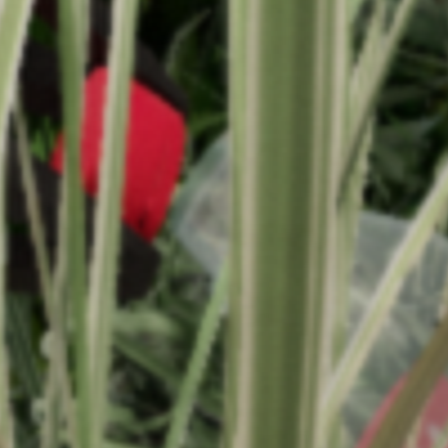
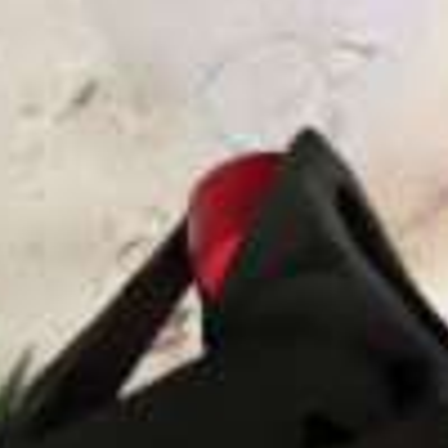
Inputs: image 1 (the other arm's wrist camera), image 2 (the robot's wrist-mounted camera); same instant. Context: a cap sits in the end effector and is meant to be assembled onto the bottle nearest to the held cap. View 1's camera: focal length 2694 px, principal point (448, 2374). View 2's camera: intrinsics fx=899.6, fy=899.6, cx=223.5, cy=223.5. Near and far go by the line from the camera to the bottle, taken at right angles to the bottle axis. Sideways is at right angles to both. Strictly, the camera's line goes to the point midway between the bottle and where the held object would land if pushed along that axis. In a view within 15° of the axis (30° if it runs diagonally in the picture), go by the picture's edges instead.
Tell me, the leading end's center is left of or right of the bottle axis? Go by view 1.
Left
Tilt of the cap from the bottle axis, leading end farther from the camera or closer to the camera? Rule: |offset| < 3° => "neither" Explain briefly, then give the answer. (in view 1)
If it were straight, the cap would be seen about 73° from end-on
It's seen about 73° from end-on
Its rear end leans 73 - 73 = 0°
Answer: neither
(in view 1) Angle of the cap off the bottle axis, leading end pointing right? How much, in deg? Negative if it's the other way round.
13
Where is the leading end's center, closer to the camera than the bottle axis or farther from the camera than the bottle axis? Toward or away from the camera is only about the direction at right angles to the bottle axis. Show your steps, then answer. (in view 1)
View 1: leading end at (147, 195), bottle at (207, 181)
View 2: leading end at (260, 201), bottle at (290, 140)
Let g be the gap along the axis, d the offset away from view 1's camera, and s the offset to the right in view 1
s ≈ -10.9 mm
In view 1 it looks 8.1 mm out along the axis: 0.95 g + 0.31 d = 8.1
In view 2 it looks 8.3 mm out along the axis: 0.78 g - 0.58 d + 0.21 s = 8.3
Solving: g = 10.1 mm, d = -4.7 mm
Answer: Closer
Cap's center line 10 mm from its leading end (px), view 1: (107, 167)
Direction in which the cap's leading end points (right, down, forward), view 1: [0.80, 0.14, 0.58]
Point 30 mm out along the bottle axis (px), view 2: (347, 244)
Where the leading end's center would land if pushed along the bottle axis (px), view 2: (244, 168)
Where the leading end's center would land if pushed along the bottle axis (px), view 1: (181, 233)
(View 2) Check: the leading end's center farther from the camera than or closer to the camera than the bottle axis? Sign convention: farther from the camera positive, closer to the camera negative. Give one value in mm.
1.1
